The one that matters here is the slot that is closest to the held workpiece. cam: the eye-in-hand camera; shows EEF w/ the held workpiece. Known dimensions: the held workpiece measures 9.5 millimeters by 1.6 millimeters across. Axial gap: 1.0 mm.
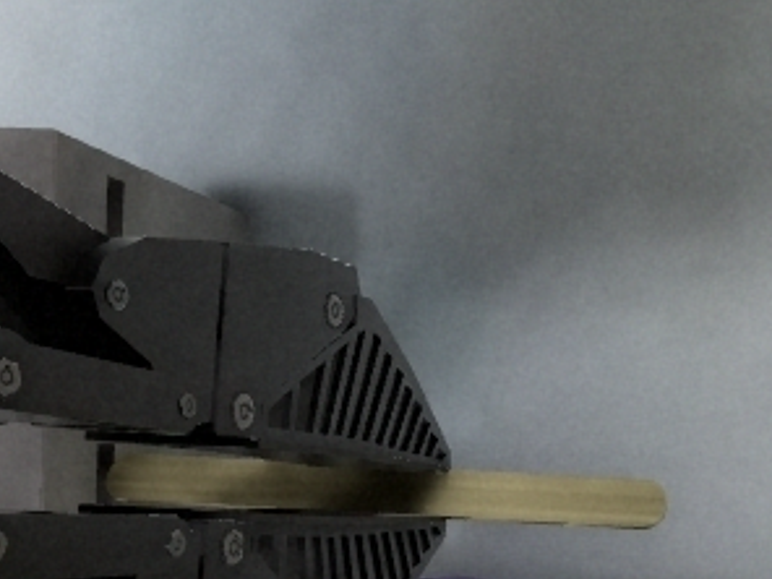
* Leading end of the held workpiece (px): (109, 476)
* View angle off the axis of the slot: 56.7 deg
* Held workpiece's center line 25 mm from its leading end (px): (232, 483)
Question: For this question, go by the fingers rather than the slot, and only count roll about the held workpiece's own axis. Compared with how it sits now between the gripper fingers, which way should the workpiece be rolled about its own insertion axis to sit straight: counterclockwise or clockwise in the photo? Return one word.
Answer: counterclockwise
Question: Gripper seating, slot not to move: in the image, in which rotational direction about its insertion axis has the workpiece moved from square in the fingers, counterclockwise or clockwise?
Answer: Clockwise
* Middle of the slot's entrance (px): (105, 477)
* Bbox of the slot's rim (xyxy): [95, 443, 114, 510]
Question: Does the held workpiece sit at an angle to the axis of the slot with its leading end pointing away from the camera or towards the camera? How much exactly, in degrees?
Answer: 2.4 deg away
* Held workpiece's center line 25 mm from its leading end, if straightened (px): (235, 482)
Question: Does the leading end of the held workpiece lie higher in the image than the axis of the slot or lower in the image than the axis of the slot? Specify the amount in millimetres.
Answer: 0 mm
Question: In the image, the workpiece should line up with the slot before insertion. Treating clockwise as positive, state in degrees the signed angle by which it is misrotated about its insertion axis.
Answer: +22.3°
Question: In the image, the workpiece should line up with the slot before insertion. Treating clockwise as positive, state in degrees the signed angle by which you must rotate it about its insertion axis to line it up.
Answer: -22.3°
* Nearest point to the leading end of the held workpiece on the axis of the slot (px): (109, 477)
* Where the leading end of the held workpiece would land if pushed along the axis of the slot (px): (104, 476)
